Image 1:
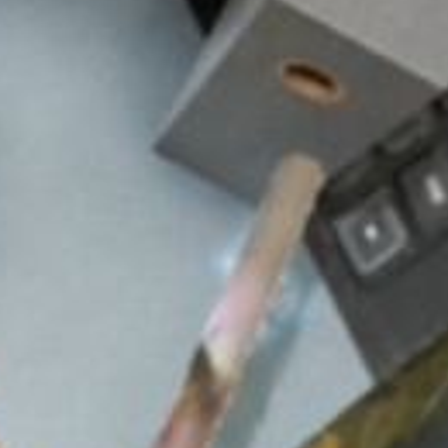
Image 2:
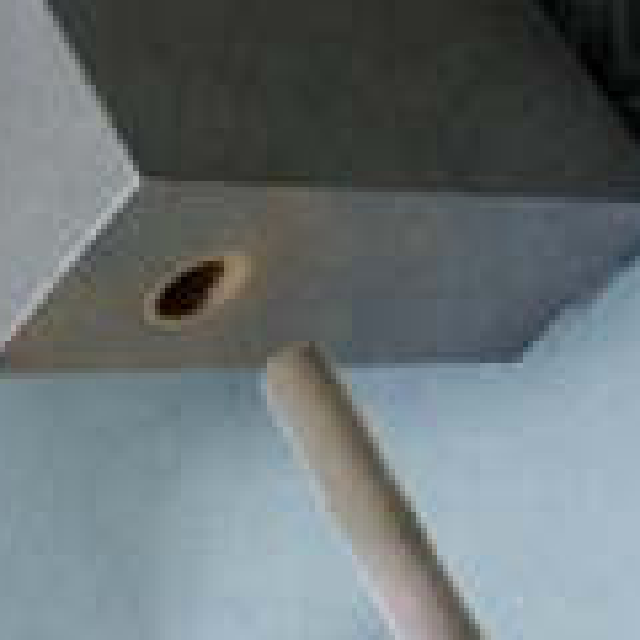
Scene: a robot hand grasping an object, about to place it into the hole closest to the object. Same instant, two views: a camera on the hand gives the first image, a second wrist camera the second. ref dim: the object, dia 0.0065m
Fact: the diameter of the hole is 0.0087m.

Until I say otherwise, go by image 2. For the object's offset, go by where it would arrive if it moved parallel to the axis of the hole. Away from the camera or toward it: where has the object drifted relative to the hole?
Toward it
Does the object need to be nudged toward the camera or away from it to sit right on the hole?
Away from it
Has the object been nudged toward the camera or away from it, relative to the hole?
Toward it
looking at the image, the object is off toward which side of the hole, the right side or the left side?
the right side
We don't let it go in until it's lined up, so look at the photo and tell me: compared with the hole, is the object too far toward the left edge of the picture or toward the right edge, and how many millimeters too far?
Toward the right edge, 4.1 mm
